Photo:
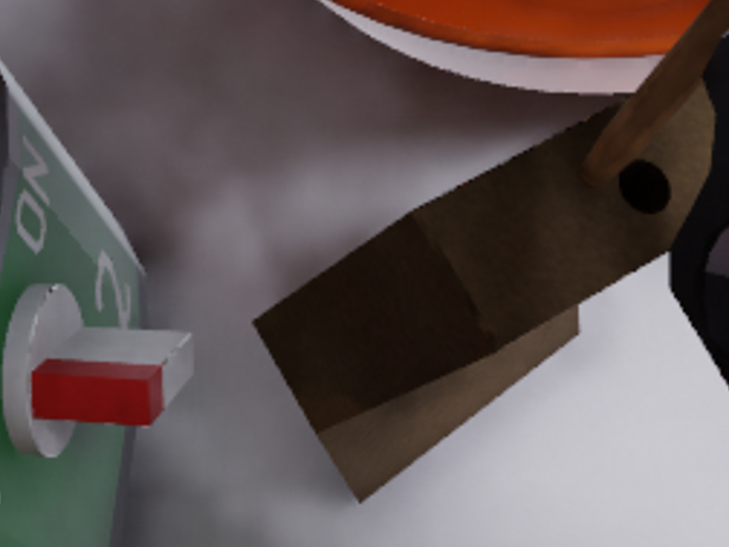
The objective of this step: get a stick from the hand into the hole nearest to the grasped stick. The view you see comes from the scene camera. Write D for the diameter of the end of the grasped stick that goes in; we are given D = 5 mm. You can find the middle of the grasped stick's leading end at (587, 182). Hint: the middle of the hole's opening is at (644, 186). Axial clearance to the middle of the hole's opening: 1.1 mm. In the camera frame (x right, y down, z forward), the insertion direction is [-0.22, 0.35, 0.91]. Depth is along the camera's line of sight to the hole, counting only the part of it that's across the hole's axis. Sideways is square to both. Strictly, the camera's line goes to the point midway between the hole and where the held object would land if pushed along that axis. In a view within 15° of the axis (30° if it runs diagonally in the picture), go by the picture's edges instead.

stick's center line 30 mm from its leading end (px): (720, 25)
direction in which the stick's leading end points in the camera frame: [-0.21, 0.59, 0.78]
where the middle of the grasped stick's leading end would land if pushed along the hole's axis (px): (582, 185)
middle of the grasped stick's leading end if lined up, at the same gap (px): (649, 184)

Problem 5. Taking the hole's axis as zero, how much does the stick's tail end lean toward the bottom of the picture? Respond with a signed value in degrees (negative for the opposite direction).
-13.8

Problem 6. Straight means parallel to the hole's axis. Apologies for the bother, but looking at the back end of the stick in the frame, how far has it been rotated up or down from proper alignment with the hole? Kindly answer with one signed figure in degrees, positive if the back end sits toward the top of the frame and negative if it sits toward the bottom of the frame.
+13.8°

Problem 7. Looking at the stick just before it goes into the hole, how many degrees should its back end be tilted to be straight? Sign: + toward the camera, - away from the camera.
+7.9°

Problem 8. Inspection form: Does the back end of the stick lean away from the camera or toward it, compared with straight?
The back end leans 7.9° away from the camera.

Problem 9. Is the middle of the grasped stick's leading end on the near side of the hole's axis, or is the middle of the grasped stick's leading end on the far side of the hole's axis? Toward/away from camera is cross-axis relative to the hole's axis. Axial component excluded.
near side

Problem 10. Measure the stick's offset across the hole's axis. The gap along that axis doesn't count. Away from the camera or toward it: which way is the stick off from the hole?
toward

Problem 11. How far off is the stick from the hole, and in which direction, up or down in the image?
4 mm up

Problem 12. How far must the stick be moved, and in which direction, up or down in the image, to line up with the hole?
4 mm down
